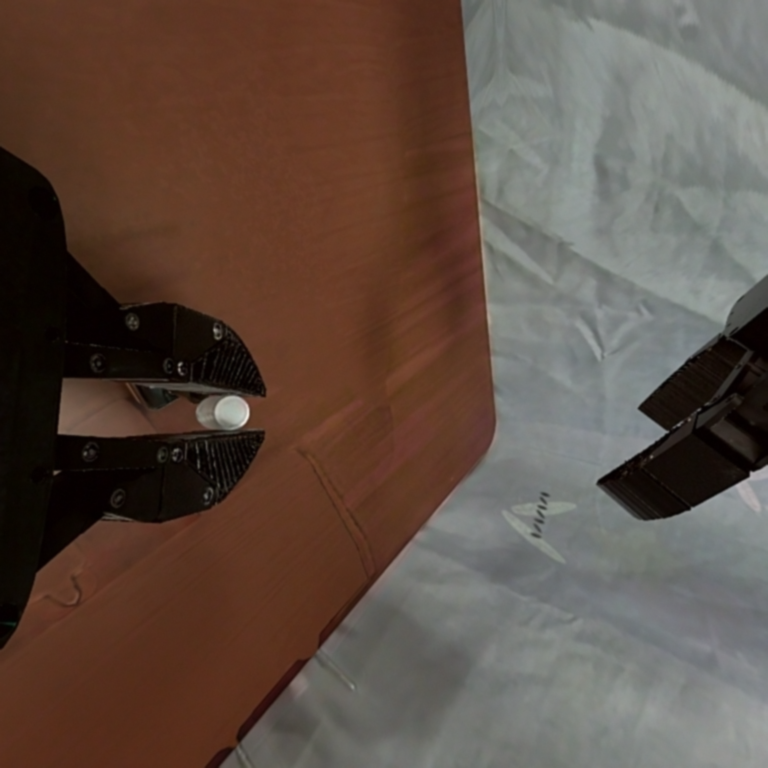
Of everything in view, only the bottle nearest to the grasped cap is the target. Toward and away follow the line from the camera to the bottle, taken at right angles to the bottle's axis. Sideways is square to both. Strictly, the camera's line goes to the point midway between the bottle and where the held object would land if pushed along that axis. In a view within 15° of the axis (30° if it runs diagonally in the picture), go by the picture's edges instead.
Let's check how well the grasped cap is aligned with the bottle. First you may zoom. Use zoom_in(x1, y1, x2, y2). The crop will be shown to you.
zoom_in(170, 380, 270, 480)
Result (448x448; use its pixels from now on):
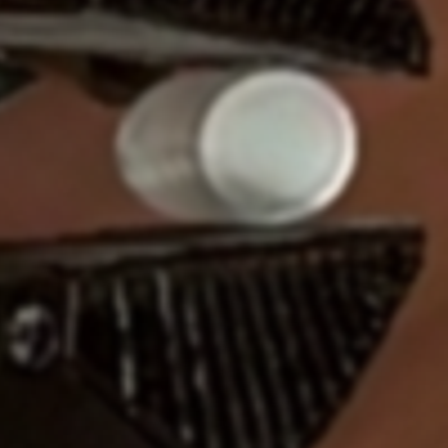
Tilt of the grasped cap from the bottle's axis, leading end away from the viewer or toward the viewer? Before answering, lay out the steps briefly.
Leading end at (195, 146)
30 mm back along its center line: (277, 145)
If it were straight, that would be at (333, 213)
The difference has a component of 73.7 px toward the viewer
At about 8.81 px/mm, that's 73.7 / 8.81 = 8.4 mm
Its rear end leans asin(8.4 / 30) = 16° that way, so its leading end points away from the viewer
Answer: Away
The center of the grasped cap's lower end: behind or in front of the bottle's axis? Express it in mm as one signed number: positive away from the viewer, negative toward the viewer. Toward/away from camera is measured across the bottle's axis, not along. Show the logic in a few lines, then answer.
Leading end at (195, 146), bottle at (126, 58)
Gap along the axis ≈ 15.8 mm
Pushed straight on, it lands at (133, 116)
Its miss has a component of 35.4 px away from the viewer
Scale that way ≈ 8.19 px/mm
Offset = 35.4 / 8.19 = 4.3 mm
Answer: +4.3
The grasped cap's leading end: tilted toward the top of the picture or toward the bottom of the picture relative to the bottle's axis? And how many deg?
Down, 7°
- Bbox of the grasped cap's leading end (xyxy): [118, 74, 269, 218]
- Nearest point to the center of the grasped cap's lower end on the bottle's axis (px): (188, 86)
